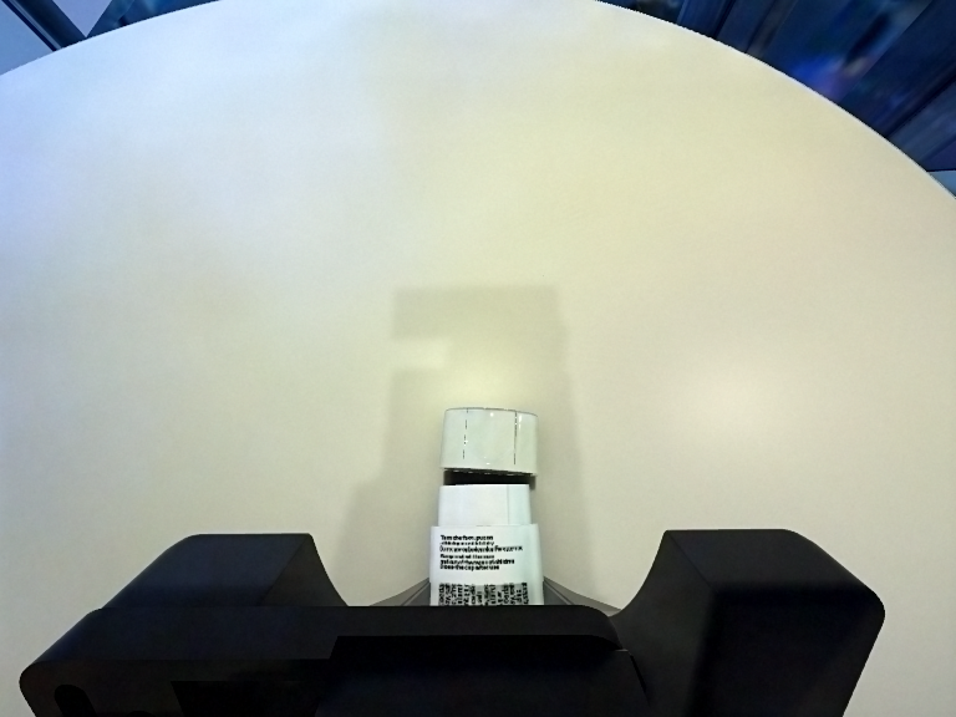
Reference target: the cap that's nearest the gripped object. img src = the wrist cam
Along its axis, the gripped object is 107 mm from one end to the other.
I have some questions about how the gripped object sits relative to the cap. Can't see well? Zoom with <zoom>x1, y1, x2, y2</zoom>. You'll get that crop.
<zoom>390, 450, 570, 630</zoom>
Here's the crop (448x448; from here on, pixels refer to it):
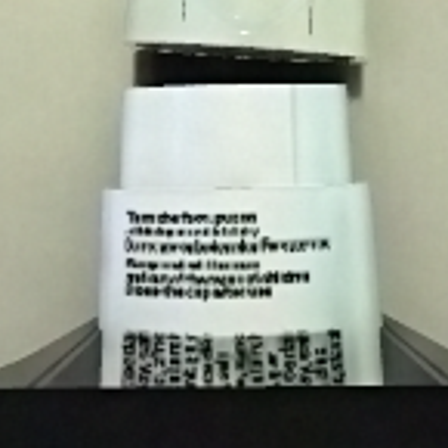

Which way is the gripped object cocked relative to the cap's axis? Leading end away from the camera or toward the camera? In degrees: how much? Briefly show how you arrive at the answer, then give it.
If it were straight, the gripped object would be seen about 89° from end-on
It's seen about 87° from end-on
Its back end leans 89 - 87 = 2° toward the camera, so its leading end points away from the camera
Final answer: Away, 2°

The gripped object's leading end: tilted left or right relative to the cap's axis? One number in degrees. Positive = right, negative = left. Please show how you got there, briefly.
Leading end at (234, 89)
30 mm back along its center line: (239, 285)
If it were straight, that would be at (224, 283)
The difference has a component of 14.9 px right
At about 6.04 px/mm, that's 14.9 / 6.04 = 2.5 mm
Its back end leans asin(2.5 / 30) = 5° that way, so its leading end points left
Final answer: -5

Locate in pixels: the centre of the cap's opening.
(245, 52)

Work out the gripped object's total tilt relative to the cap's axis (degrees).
5°
